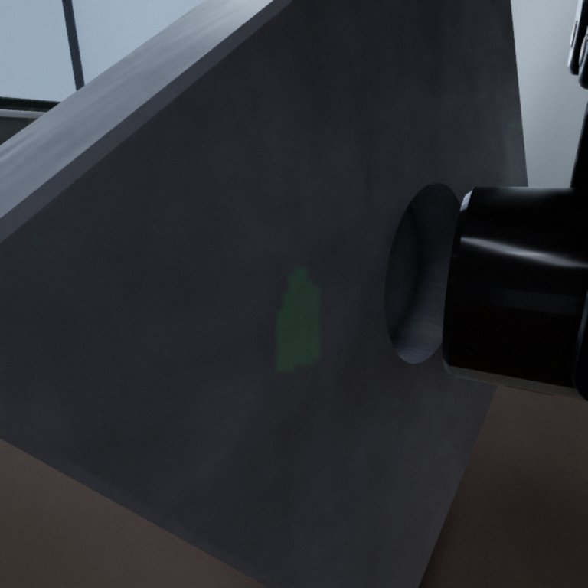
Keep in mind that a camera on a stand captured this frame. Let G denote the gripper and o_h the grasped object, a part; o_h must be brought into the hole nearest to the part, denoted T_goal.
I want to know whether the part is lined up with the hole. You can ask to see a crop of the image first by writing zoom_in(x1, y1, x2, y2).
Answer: zoom_in(268, 90, 588, 410)
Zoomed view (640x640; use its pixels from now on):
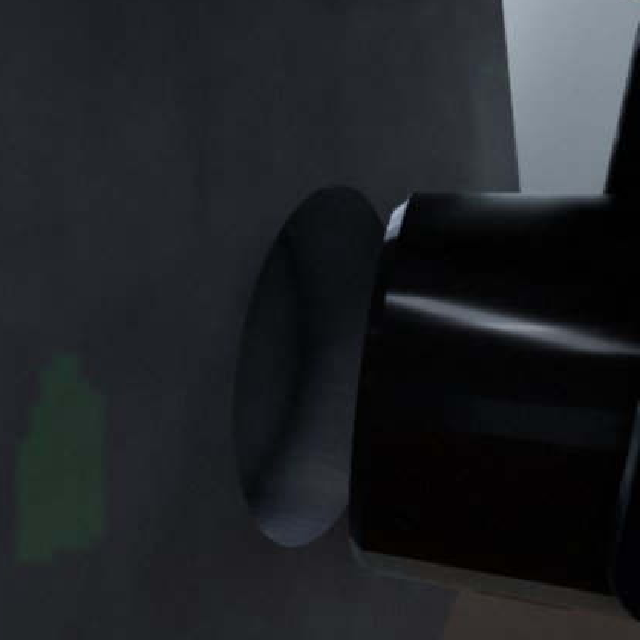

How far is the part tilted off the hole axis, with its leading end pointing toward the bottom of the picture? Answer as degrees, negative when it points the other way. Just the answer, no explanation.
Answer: 2

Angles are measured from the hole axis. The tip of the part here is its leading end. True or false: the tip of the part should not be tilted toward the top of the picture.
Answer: False

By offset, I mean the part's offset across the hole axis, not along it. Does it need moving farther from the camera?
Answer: Yes.

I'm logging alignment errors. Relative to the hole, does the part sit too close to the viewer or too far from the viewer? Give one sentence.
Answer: It sits too close to the viewer.

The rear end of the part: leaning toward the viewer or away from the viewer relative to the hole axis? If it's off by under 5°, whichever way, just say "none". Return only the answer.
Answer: Away

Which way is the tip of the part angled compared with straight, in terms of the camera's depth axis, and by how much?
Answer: Toward the camera, 15°
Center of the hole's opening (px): [326, 370]
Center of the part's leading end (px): [380, 383]
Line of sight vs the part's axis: 84°
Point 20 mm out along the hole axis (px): [591, 403]
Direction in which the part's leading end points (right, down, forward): [-0.89, -0.12, 0.44]
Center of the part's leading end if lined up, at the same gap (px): [389, 378]
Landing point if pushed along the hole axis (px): [317, 374]
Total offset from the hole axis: 1.8 mm
